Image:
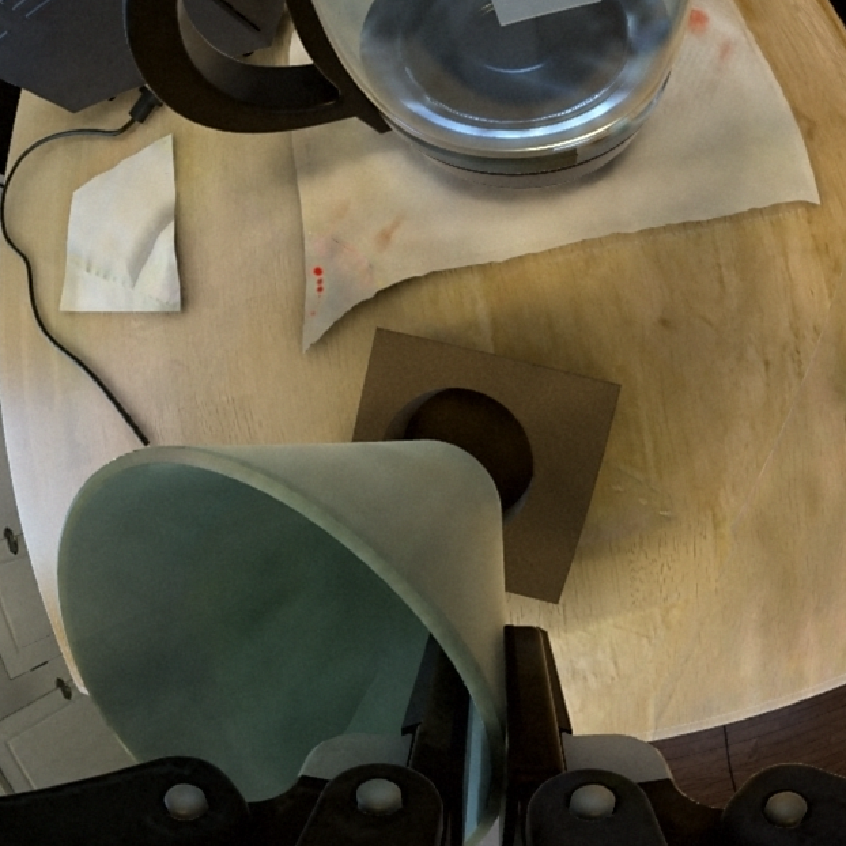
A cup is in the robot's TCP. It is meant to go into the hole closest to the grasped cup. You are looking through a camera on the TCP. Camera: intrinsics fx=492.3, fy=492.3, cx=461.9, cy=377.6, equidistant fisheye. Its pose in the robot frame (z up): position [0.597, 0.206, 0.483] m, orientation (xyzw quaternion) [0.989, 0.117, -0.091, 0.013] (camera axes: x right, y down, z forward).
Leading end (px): [430, 509]
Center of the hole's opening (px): [454, 466]
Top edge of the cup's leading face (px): [429, 439]
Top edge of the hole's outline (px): [453, 387]
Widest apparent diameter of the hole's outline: 157 px
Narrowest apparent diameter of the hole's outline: 150 px
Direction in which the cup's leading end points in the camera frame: [0.19, -0.02, 0.98]
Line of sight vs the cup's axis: 22°
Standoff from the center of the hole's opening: 25.1 mm
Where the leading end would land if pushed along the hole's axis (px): [444, 494]

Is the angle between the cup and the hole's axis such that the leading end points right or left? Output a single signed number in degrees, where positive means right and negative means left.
0

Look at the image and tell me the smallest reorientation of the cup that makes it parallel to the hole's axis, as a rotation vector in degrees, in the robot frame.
[-1, 0, 0]

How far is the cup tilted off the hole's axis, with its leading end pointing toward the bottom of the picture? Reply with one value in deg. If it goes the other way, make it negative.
-1

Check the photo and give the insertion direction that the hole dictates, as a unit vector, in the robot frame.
[0.00, 0.00, -1.00]

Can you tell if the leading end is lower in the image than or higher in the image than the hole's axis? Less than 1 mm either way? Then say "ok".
Lower

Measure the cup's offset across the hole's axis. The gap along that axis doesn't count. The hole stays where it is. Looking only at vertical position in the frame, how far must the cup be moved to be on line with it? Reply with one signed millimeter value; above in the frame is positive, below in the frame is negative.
+12.4 mm

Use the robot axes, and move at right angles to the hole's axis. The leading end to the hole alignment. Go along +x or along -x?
+x

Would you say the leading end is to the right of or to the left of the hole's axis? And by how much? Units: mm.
Left, 4.1 mm

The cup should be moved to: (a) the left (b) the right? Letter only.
b

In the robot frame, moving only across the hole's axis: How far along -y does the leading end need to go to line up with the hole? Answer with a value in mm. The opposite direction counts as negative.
-13.0
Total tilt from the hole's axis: 1°
